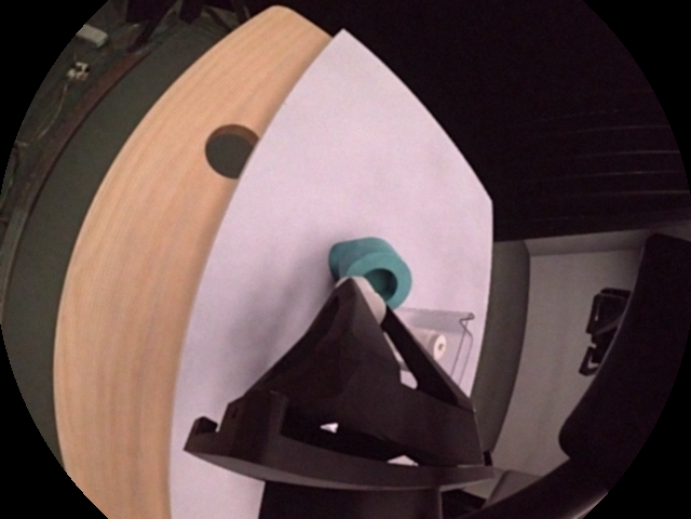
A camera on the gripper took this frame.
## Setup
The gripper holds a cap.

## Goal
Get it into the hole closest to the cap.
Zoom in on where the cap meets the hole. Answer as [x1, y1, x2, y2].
[280, 200, 440, 360]
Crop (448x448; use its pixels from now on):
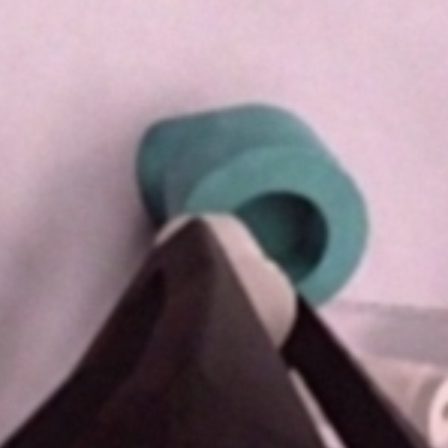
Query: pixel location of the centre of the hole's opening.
(274, 243)
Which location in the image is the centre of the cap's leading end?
(202, 260)
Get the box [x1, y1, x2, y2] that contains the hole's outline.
[218, 190, 329, 291]
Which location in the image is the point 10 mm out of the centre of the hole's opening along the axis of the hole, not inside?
(284, 264)
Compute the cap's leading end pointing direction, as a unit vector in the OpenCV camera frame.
[-0.16, -0.30, 0.94]
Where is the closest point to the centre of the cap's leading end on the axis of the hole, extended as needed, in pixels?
(277, 250)
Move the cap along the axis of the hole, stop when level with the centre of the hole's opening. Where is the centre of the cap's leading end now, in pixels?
(201, 252)
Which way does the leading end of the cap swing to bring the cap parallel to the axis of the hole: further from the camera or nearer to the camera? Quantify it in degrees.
3° nearer
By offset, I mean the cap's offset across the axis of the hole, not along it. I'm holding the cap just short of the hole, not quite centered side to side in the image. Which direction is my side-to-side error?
Leftward.
